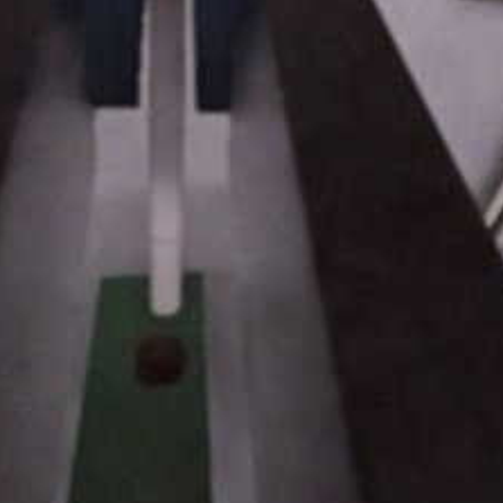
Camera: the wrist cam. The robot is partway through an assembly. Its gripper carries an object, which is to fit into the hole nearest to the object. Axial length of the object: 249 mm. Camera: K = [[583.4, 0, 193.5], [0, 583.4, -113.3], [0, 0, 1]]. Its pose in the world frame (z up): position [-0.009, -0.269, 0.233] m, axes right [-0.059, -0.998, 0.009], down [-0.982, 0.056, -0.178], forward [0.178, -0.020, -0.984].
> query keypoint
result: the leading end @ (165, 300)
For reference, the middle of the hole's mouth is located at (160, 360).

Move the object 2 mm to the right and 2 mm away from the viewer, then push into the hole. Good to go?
Not yet. That move goes the wrong way. Swing the object's rear end 3° to the left and 11° away from the viewer, pivoting on its leading end. Shift the object 2 mm to the left and 2 mm away from the viewer. Then slide it straight in.
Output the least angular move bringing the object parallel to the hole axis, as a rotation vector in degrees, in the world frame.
[-2, 11, 4]
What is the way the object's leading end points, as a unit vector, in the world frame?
[-0.81, 0.07, -0.58]
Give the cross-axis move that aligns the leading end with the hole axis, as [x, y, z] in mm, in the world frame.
[0.6, 2.5, -1.4]
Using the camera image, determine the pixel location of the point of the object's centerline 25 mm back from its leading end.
(165, 231)
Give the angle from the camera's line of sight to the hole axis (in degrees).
37
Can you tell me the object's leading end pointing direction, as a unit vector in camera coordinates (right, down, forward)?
[-0.02, 0.91, 0.42]
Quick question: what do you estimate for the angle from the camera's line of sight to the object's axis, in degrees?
30
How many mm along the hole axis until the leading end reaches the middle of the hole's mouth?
20 mm
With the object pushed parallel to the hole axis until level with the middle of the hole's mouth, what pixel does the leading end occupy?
(170, 365)
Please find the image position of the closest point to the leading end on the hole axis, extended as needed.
(155, 295)
